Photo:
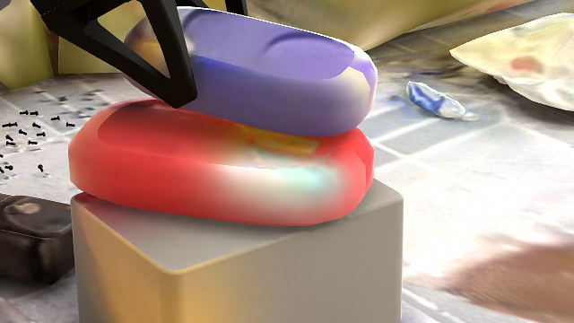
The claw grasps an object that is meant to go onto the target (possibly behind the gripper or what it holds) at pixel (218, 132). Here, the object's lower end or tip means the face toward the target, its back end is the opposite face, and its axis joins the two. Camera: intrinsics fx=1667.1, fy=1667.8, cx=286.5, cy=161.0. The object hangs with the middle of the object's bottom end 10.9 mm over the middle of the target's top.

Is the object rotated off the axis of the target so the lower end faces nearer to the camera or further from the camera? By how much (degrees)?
3° further

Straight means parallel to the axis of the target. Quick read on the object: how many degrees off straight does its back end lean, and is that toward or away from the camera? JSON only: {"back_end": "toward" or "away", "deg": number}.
{"back_end": "toward", "deg": 3}

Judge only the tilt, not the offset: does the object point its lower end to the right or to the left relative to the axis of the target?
Left

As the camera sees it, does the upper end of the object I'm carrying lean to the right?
Yes

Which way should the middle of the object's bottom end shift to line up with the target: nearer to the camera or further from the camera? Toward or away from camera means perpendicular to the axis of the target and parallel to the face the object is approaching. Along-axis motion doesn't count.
Nearer

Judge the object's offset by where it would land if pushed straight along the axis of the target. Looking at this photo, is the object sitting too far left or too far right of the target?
It's sitting too far right.

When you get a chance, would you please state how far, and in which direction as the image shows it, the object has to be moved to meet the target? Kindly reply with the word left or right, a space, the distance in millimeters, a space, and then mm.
left 14.2 mm

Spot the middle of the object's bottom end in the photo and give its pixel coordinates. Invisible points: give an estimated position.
(245, 93)

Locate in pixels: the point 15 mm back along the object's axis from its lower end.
(247, 67)

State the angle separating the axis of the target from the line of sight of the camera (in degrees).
66

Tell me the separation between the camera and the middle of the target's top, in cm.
84.1 cm

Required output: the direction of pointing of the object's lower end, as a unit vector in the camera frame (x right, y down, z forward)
[-0.10, 0.88, 0.47]

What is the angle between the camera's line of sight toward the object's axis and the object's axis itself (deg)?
64

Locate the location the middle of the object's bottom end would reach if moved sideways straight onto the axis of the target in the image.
(217, 112)

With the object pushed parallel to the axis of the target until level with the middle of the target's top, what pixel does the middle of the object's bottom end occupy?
(245, 112)
